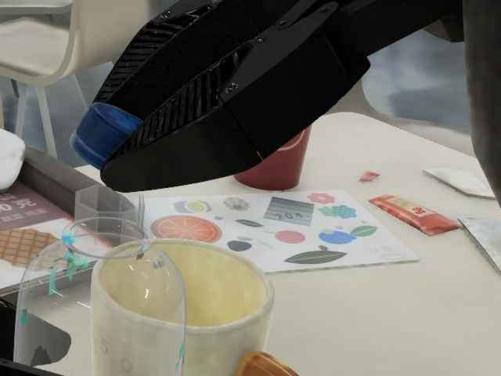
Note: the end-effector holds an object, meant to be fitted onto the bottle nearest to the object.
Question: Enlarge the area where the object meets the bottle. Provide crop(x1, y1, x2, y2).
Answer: crop(10, 80, 180, 250)
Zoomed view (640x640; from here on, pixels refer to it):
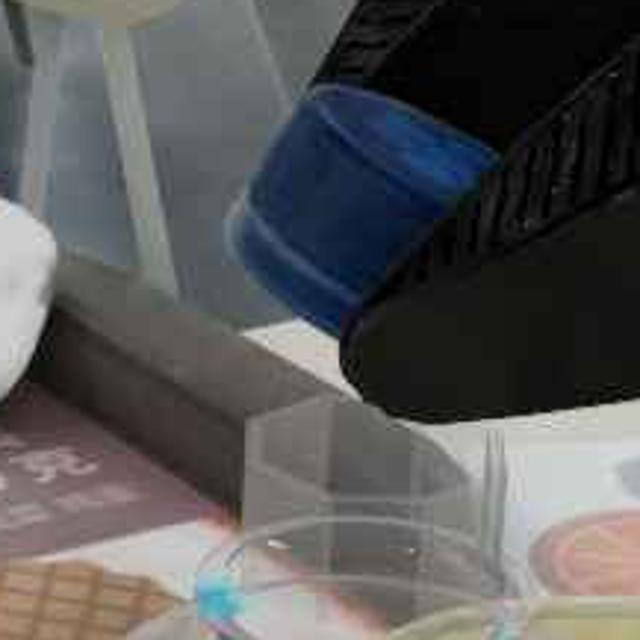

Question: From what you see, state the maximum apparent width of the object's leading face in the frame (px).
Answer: 325 px

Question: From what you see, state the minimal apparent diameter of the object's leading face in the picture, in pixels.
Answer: 90 px

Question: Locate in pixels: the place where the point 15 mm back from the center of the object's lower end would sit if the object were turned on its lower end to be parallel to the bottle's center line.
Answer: [374, 159]

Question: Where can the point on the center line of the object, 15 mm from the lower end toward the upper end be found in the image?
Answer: [440, 174]

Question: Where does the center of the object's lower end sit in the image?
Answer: [366, 305]

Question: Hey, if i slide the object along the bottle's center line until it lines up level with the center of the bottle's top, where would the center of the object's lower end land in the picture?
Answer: [361, 377]

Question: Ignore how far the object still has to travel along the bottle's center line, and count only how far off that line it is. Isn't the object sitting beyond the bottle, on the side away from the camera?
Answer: Yes

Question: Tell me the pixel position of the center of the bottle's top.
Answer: [375, 447]

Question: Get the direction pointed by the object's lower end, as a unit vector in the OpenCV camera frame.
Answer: [-0.51, 0.83, 0.23]

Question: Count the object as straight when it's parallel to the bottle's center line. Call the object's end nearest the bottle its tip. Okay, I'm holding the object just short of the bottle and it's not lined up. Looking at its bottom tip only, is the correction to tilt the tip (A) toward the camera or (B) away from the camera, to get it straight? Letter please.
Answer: B

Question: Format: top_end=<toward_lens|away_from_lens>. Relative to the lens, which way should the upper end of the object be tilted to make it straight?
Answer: top_end=toward_lens

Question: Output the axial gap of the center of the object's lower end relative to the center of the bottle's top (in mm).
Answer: 8 mm

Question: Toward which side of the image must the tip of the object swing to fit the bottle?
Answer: Right

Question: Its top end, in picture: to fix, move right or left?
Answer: left
